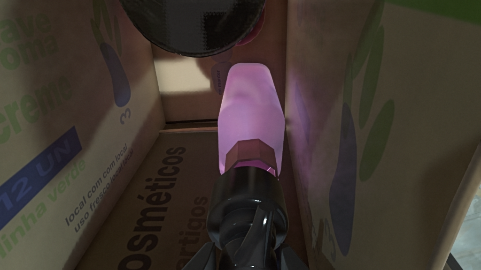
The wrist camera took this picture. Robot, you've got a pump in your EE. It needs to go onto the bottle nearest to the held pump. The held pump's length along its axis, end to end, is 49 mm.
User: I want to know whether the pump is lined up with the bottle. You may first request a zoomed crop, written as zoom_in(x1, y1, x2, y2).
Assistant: zoom_in(160, 100, 330, 270)
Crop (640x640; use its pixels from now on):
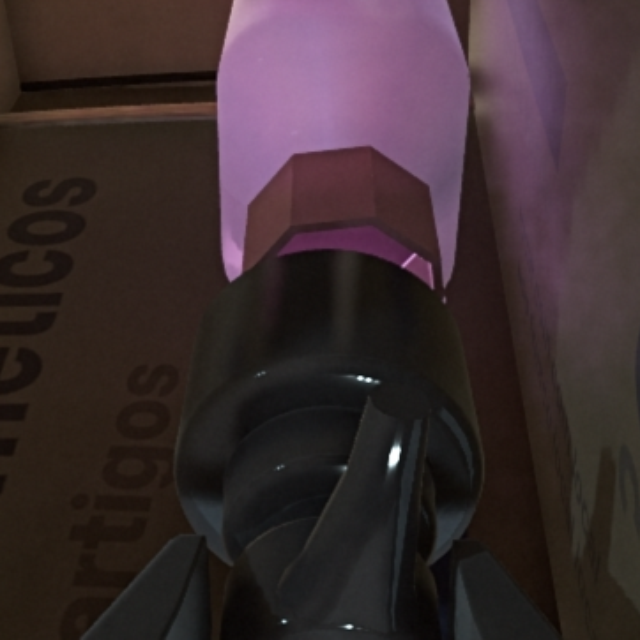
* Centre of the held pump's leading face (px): [327, 364]
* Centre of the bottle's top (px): [344, 303]
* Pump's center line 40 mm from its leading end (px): [330, 617]
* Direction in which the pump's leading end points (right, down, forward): [0.01, -0.43, 0.90]
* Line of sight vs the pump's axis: 37°
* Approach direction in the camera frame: [0.01, -0.49, 0.87]
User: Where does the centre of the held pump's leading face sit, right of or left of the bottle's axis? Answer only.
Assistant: Left
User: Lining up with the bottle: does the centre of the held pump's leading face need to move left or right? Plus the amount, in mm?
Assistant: Right, 2.5 mm
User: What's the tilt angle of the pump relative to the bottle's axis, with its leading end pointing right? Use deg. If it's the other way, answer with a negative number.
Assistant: 0
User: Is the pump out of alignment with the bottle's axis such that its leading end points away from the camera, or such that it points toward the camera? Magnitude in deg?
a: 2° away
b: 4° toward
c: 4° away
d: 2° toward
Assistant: c
